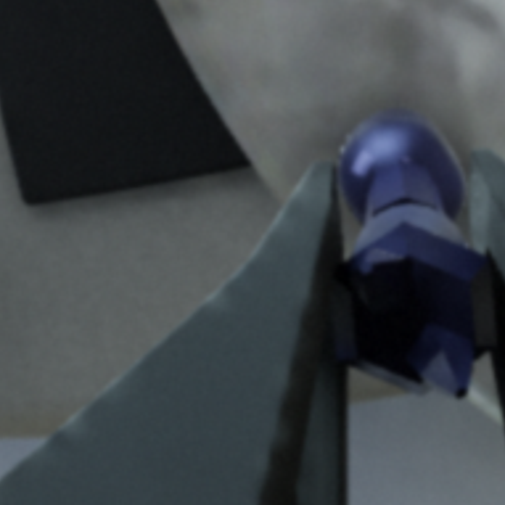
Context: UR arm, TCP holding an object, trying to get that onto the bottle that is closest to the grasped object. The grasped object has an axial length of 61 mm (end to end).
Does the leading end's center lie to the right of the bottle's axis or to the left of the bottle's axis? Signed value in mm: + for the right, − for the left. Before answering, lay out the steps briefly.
Leading end at [410, 258], bottle at [406, 238]
Gap along the axis ≈ 2.2 mm
Pushed straight on, it lands at [410, 254]
Its miss has a component of 2.2 px to the right
Scale that way ≈ 5.41 px/mm
Offset = 2.2 / 5.41 = 0.4 mm
So: 0.4
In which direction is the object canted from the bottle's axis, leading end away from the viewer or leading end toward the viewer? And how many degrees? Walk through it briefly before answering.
If it were straight, the object would be seen about 18° from end-on
It's seen about 8° from end-on
Its tail end leans 18 - 8 = 10° toward the viewer, so its leading end points away from the viewer
So: away, 10 degrees
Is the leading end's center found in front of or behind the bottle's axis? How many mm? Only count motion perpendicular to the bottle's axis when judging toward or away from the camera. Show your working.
Leading end at [410, 258], bottle at [406, 238]
Gap along the axis ≈ 2.2 mm
Pushed straight on, it lands at [410, 254]
Its miss has a component of 16.6 px away from the viewer
Scale that way ≈ 5.05 px/mm
Offset = 16.6 / 5.05 = 3.3 mm
So: behind, 3.3 mm
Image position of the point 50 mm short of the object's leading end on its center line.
[413, 312]
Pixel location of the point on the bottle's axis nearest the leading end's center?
[407, 241]
